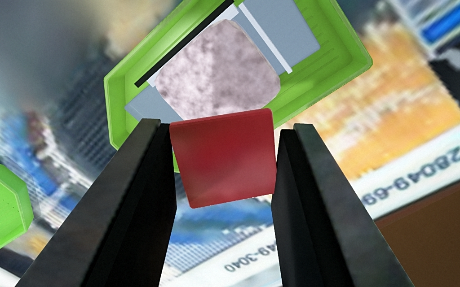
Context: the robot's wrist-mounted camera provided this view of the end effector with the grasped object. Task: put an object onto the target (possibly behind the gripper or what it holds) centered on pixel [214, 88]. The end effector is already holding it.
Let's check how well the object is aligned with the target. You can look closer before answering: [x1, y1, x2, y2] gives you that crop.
[50, 0, 330, 280]
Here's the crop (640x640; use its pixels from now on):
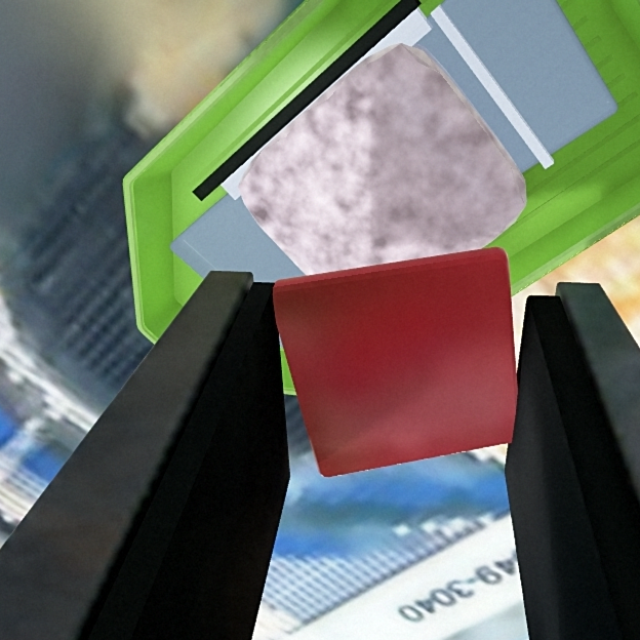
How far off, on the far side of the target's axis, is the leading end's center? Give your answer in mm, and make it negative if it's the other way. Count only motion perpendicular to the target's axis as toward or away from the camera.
0.3
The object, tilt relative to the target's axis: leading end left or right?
Left
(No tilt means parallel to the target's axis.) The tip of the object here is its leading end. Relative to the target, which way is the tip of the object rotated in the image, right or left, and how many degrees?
Left, 6 degrees
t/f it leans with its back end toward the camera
true
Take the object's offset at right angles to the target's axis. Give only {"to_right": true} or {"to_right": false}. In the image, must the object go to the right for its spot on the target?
{"to_right": false}
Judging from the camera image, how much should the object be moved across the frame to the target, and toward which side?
9.9 mm toward the left
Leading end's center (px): (404, 366)
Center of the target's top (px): (375, 202)
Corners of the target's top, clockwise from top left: (228, 191), (398, 41), (529, 213), (357, 327)
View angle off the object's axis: 35°
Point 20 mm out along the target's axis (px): (343, 266)
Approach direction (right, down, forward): [0.14, -0.53, 0.84]
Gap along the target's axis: 33.9 mm
